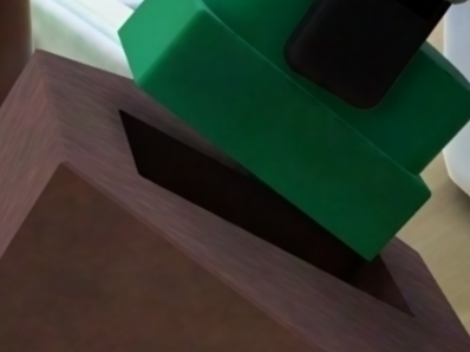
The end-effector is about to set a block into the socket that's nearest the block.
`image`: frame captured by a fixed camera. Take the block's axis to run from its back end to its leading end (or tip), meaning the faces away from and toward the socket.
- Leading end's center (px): (243, 146)
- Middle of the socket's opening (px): (265, 212)
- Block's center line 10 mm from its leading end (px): (276, 110)
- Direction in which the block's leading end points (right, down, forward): [-0.65, 0.72, 0.24]
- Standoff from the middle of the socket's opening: 6 mm
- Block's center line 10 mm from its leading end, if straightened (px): (270, 106)
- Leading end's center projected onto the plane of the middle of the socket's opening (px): (226, 172)
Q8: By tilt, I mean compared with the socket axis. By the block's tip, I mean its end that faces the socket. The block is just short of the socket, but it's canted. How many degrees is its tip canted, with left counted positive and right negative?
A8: +8°
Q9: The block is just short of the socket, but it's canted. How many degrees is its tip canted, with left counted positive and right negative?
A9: +8°
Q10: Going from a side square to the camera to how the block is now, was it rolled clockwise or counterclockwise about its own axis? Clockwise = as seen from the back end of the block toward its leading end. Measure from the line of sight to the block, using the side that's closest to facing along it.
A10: Counterclockwise
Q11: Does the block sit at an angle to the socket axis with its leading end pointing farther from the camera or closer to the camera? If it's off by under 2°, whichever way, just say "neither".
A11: Closer
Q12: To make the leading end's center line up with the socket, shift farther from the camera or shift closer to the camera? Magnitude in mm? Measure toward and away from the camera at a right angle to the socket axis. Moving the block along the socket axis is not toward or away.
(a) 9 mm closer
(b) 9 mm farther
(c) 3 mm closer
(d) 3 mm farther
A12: a
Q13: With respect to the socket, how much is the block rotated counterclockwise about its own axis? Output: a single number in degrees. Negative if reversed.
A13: 0
